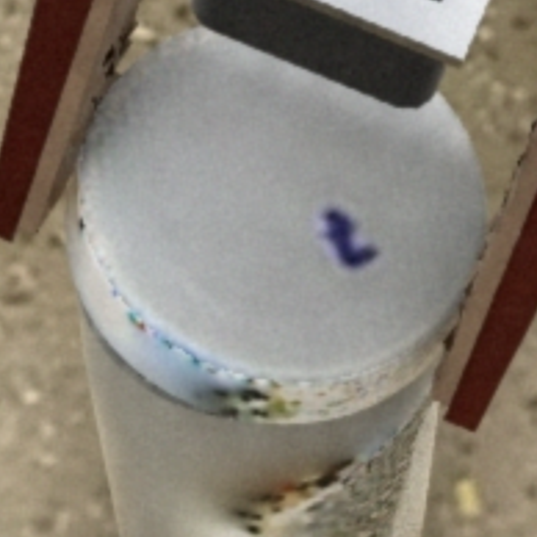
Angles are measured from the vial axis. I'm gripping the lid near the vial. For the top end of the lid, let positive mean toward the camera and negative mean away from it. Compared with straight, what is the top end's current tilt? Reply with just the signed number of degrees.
8.4
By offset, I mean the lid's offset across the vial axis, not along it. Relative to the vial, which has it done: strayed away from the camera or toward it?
toward
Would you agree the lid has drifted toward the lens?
Yes
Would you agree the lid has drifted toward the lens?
Yes
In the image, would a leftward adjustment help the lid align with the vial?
Yes
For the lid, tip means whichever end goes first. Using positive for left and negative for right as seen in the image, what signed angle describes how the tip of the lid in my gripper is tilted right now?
9.4°
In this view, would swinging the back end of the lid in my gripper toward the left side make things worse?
No
